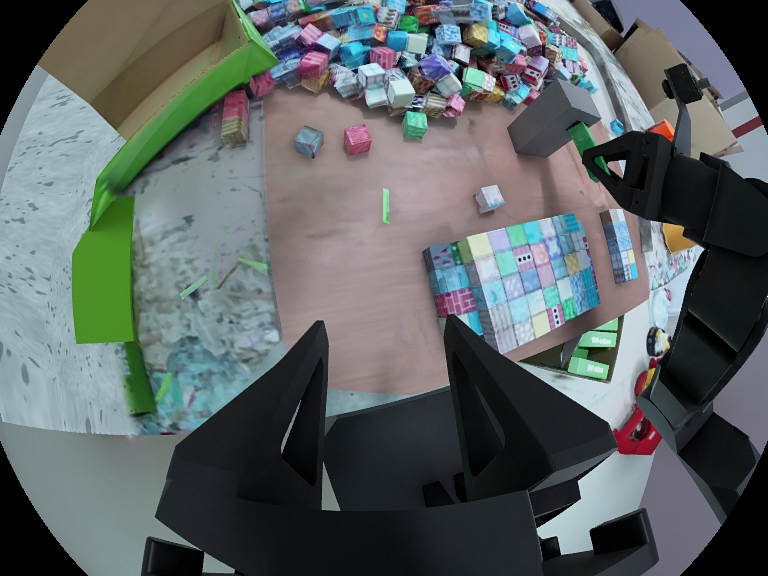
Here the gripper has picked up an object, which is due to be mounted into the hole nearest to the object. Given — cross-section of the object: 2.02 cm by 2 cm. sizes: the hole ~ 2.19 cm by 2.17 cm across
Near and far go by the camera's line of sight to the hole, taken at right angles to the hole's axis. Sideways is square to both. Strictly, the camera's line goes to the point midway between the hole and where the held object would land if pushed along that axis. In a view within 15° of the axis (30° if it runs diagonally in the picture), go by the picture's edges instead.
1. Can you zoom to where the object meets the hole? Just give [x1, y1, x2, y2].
[550, 100, 650, 200]
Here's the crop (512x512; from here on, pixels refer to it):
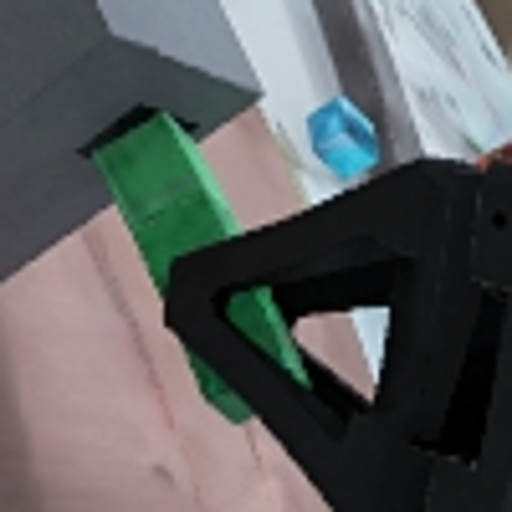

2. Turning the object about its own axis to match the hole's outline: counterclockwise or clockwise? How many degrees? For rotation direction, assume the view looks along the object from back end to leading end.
Can't tell exactly from this view: probably between 1° clockwise and 27° counterclockwise. A closer look or another angle would help.

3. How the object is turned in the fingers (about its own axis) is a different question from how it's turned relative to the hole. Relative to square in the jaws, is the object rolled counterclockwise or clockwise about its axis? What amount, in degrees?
Hard to tell from this view: somewhere between 26° clockwise and 1° counterclockwise. I'd look again from closer, or from another side.

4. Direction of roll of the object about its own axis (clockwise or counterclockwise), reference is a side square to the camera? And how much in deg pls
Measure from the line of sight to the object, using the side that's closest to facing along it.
Hard to tell from this view: probably between 0° and 28° counterclockwise. A closer look or another angle would help.
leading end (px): (145, 150)
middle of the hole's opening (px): (137, 139)
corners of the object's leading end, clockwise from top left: (90, 153), (164, 109), (199, 147), (127, 188)
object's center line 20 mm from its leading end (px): (184, 226)
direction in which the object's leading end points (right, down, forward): [-0.14, -0.98, 0.16]
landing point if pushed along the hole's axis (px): (140, 139)
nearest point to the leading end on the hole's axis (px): (142, 150)
